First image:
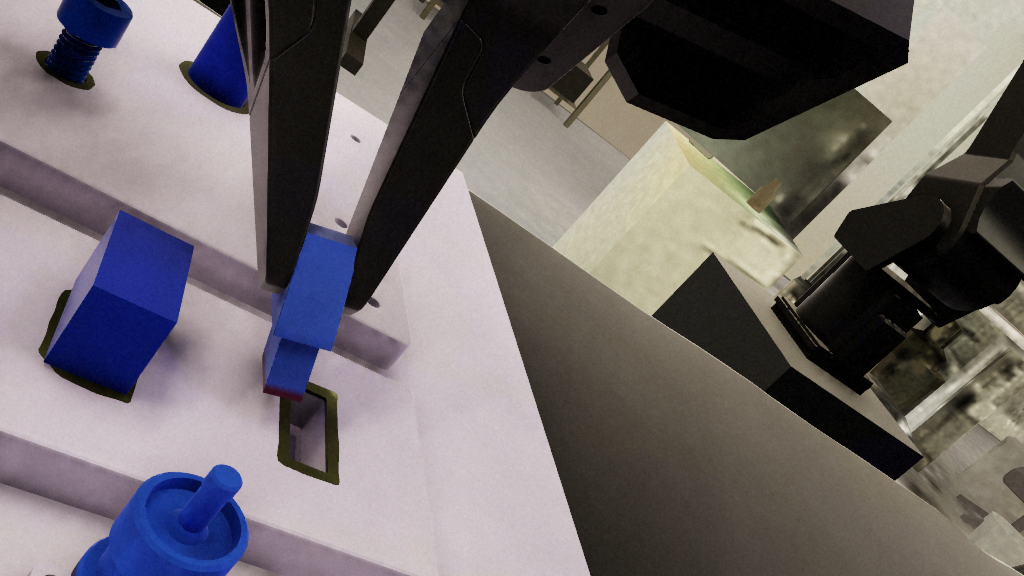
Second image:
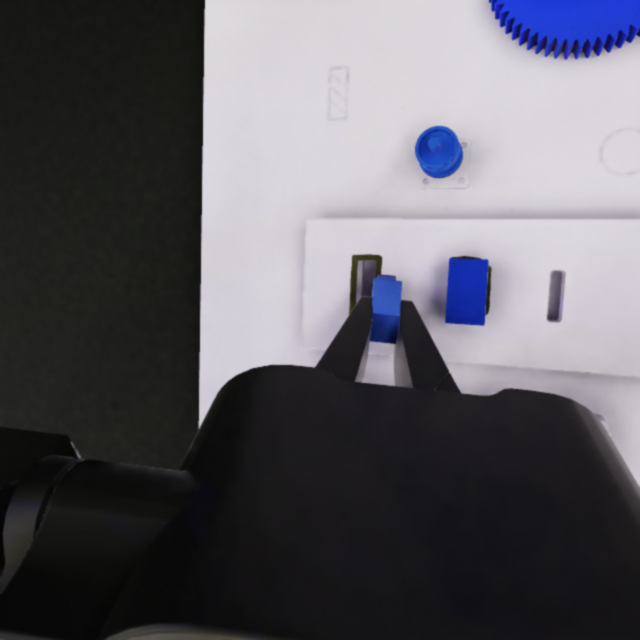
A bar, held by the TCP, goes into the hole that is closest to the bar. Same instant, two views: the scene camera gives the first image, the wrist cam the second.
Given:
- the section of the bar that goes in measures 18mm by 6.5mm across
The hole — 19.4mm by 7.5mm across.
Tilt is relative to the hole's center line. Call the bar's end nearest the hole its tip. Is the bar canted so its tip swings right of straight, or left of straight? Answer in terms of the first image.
Right
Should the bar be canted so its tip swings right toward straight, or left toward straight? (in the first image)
Left
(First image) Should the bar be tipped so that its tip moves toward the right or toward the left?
Its tip should move toward the left.
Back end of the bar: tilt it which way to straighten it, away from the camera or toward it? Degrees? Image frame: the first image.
Toward the camera, 12.5°
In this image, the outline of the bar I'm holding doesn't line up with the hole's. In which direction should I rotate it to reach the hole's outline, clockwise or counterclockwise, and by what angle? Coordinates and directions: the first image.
Counterclockwise, 4.9°.
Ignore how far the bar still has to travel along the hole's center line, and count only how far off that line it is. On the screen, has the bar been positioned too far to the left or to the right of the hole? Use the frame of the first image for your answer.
It has been positioned too far to the left.
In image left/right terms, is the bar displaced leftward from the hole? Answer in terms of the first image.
Yes
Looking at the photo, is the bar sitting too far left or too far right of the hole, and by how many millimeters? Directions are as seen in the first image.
Too far left, 8.9 mm
